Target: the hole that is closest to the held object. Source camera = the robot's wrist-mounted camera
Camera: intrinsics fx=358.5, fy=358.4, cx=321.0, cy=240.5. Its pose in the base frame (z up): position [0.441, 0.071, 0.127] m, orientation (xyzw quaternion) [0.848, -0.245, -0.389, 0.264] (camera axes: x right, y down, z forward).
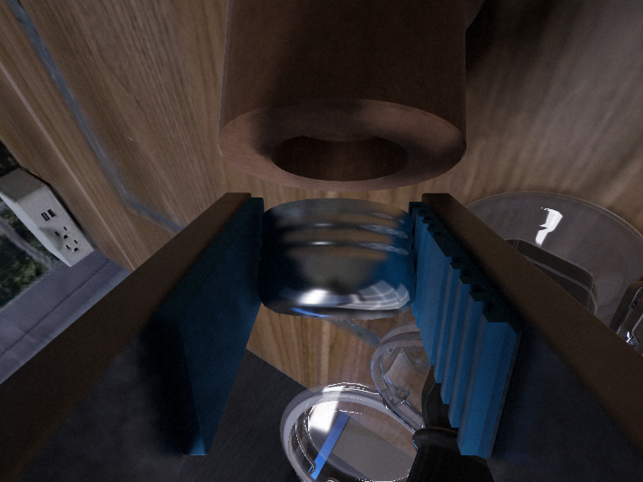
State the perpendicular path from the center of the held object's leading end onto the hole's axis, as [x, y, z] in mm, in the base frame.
[-7.1, -3.4, -4.5]

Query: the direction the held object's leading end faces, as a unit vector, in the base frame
[0.04, 0.64, -0.77]

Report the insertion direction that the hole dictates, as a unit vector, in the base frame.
[0.13, 0.68, -0.72]

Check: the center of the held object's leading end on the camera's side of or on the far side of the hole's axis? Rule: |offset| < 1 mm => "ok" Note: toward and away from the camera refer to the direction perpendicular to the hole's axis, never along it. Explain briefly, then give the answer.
Leading end at [337, 224], hole at [339, 161]
Gap along the axis ≈ 17.9 mm
Pushed straight in, it lands at [339, 147]
Its miss has a component of 13.4 px towards the camera
Scale that way ≈ 1.48 px/mm
Offset = 13.4 / 1.48 = 9.1 mm
=> camera's side

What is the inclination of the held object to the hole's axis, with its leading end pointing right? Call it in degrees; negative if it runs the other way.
0

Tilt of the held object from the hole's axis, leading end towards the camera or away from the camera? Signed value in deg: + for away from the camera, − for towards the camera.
6

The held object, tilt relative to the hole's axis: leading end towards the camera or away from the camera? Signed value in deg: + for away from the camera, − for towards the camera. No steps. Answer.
6

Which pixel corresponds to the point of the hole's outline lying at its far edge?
[338, 181]

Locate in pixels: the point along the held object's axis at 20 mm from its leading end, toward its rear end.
[334, 314]

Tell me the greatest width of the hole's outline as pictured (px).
139 px

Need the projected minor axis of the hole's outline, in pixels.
49 px

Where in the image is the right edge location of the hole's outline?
[408, 163]

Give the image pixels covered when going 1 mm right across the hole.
3.9

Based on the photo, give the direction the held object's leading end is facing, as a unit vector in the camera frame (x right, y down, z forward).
[0.04, -0.97, 0.23]
